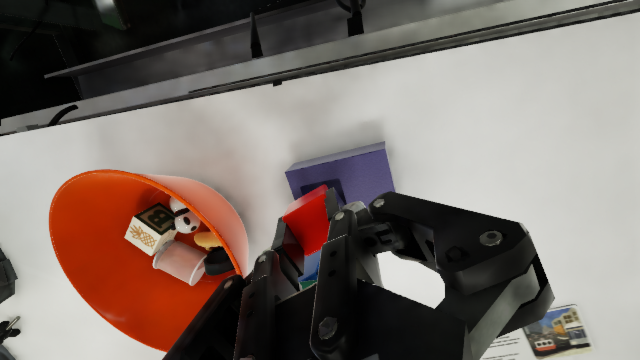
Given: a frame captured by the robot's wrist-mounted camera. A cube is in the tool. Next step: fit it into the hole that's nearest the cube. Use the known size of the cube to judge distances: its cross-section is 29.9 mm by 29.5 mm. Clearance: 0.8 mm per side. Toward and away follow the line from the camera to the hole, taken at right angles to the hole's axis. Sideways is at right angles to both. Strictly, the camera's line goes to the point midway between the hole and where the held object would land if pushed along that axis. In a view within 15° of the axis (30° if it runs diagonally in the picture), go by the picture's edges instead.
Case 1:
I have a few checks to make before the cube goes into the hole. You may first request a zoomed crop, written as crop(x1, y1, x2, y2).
crop(260, 170, 370, 280)
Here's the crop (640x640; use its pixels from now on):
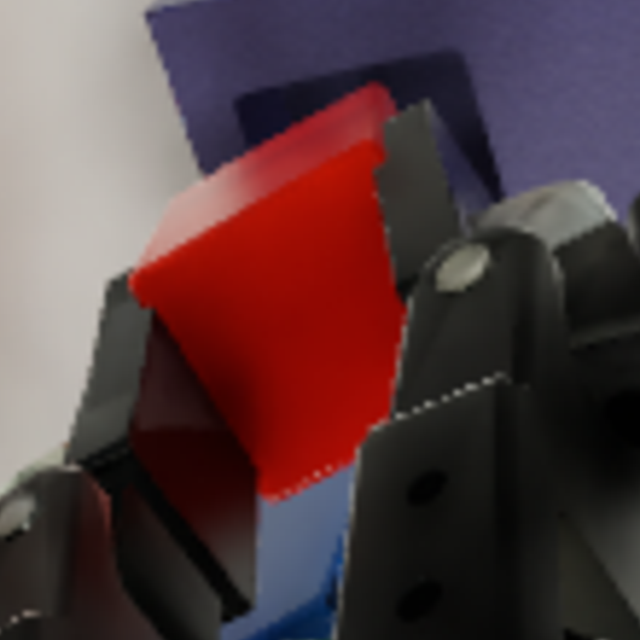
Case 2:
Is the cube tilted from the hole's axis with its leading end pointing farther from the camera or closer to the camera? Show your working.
Leading end at [334, 241]
30 mm back along its center line: [318, 333]
If it were straight, that would be at [266, 377]
The difference has a component of 57.0 px closer to the camera
At about 8.23 px/mm, that's 57.0 / 8.23 = 6.9 mm
Its rear end leans asin(6.9 / 30) = 13° that way, so its leading end points farther from the camera
Answer: Farther
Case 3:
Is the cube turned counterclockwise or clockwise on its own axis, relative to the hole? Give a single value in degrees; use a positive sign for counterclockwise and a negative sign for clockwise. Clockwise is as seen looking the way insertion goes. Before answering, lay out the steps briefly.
Across its leading end, its midline runs from [228, 300] to [442, 181]
Matched to the hole, that would run from [215, 272] to [454, 210]
So it's rolled about 15° counterclockwise
Answer: 15
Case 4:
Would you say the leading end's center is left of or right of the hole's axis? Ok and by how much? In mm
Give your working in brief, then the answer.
Leading end at [334, 241], hole at [377, 180]
Gap along the axis ≈ 16.9 mm
Pushed straight in, it lands at [363, 181]
Its miss has a component of 11.7 px left
Scale that way ≈ 7.73 px/mm
Offset = 11.7 / 7.73 = 1.5 mm
Answer: Left, 1.5 mm
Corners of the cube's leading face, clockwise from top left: [164, 198], [379, 76], [503, 284], [291, 399]
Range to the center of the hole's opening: 19.8 cm
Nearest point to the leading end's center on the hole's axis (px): [348, 240]
